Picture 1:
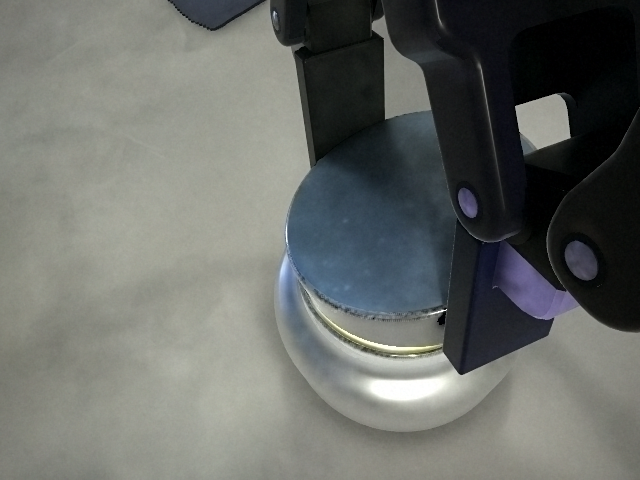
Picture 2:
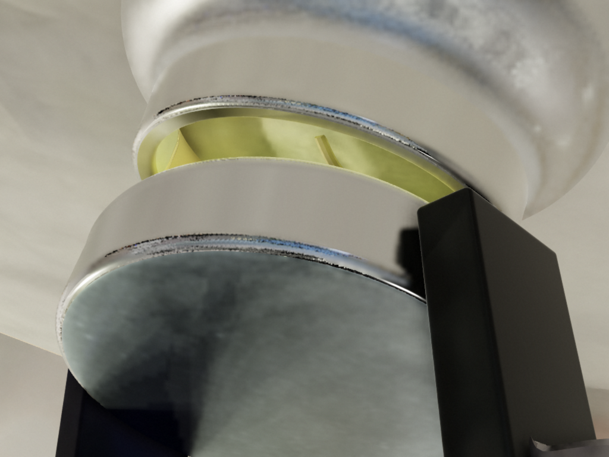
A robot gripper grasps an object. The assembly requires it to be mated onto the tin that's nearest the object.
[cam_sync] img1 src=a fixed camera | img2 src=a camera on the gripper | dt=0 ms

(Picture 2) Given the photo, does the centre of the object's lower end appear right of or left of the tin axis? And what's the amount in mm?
1.2 mm right
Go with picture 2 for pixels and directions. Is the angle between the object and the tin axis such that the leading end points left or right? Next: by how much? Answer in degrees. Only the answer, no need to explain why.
5° left
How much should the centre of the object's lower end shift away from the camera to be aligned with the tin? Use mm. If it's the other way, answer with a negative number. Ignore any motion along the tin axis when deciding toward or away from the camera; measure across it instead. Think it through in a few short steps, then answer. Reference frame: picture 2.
Picture 2: leading end at (294, 313), tin at (314, 224)
Picture 1: leading end at (418, 232), tin at (399, 253)
Let g be the gap along the axis, d the offset away from picture 2's camera, and s the offset to the right in picture 2
s ≈ 1.2 mm
In picture 2 it looks 13.5 mm out along the axis: 0.9 g + 0.43 d = 13.5
In picture 1 it looks 4.6 mm across the axis (right is positive): 0.95 d + 0.31 s = 4.6
Solving: g = 12.9 mm, d = 4.5 mm
Final answer: -4.5
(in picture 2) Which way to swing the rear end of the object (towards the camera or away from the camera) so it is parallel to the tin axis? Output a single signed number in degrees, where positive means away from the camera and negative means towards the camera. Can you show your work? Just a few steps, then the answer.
If it were straight, the object would be seen about 72° from end-on
It's seen about 56° from end-on
Its rear end leans 72 - 56 = 16° towards the camera, so its leading end points away from the camera
Final answer: 16
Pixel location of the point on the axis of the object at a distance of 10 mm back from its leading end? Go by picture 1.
(409, 208)
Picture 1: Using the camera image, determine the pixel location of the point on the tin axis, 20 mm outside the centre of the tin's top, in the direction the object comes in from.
(400, 217)
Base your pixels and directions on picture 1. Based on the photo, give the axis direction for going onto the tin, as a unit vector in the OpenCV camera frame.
[0.12, 0.45, 0.88]
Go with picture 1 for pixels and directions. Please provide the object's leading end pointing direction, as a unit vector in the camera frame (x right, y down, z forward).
[0.34, 0.59, 0.74]
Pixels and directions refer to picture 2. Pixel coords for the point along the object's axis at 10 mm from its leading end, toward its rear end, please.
(283, 371)
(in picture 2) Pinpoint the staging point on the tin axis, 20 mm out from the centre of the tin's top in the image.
(275, 348)
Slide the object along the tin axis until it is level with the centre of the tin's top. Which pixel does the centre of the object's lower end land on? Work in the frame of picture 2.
(317, 238)
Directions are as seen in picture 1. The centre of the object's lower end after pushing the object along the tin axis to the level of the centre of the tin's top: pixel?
(415, 254)
